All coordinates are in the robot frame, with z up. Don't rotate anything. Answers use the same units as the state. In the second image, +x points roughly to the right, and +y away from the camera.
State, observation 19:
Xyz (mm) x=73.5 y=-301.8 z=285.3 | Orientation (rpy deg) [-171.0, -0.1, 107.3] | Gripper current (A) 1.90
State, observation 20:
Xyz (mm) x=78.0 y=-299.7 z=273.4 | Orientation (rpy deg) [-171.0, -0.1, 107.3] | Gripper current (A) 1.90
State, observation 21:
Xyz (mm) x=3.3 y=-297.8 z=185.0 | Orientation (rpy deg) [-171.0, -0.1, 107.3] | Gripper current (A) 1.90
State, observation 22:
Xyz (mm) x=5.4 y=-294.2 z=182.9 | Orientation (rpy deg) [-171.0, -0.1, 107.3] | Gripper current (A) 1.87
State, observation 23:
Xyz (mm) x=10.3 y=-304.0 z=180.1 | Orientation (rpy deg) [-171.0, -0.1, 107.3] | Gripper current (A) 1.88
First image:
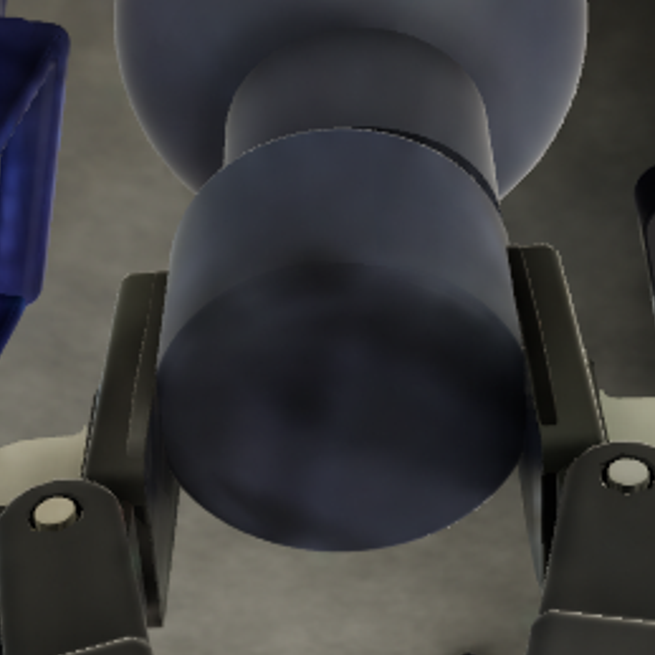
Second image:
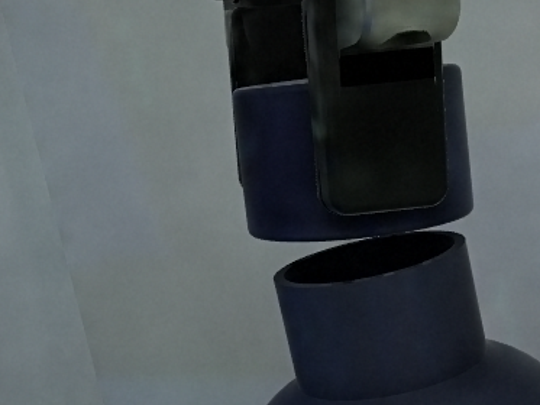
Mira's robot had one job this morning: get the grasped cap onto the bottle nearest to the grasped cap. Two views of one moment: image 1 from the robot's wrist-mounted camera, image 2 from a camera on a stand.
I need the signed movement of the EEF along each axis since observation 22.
x=4.9 y=-9.8 z=-2.8

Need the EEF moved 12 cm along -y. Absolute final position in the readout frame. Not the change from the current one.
x=10.3 y=-424.0 z=180.1
